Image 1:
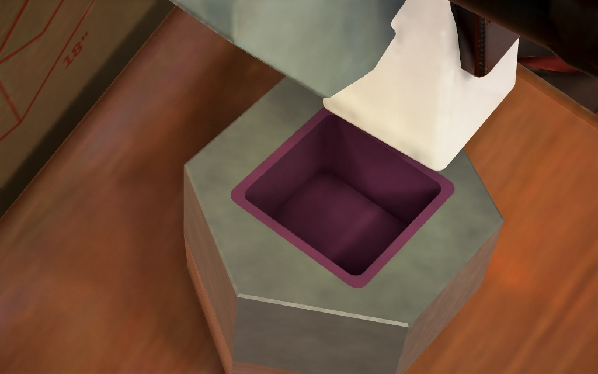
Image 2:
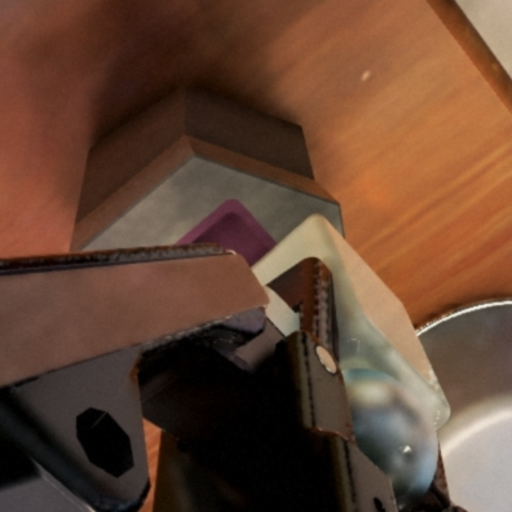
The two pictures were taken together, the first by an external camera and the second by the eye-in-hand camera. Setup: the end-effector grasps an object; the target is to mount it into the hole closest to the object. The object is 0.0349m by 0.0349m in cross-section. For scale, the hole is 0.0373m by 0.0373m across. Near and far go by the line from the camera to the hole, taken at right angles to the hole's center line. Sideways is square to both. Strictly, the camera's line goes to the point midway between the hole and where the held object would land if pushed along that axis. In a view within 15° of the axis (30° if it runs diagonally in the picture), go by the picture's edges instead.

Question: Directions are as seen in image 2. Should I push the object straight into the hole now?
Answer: Not yet. Tilt the object's tail end 5° to the right and 2° further from the camera, pivoting on its leading end. Twist it 2° clockwise, as seen from its tail end. Move the object 19.2 mm to the left. Then push it straight in.
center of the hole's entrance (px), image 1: (343, 191)
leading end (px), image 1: (419, 95)
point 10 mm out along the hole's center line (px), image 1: (347, 167)
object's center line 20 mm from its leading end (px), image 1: (424, 39)
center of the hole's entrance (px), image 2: (224, 302)
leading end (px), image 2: (309, 305)
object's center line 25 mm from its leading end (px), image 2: (324, 345)
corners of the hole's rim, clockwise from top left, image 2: (122, 300), (232, 208), (318, 303), (217, 390)
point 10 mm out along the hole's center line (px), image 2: (229, 315)
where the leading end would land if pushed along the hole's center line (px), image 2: (289, 272)
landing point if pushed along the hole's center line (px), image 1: (403, 160)

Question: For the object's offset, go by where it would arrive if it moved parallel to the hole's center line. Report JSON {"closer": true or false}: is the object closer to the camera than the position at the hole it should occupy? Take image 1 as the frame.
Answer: {"closer": false}
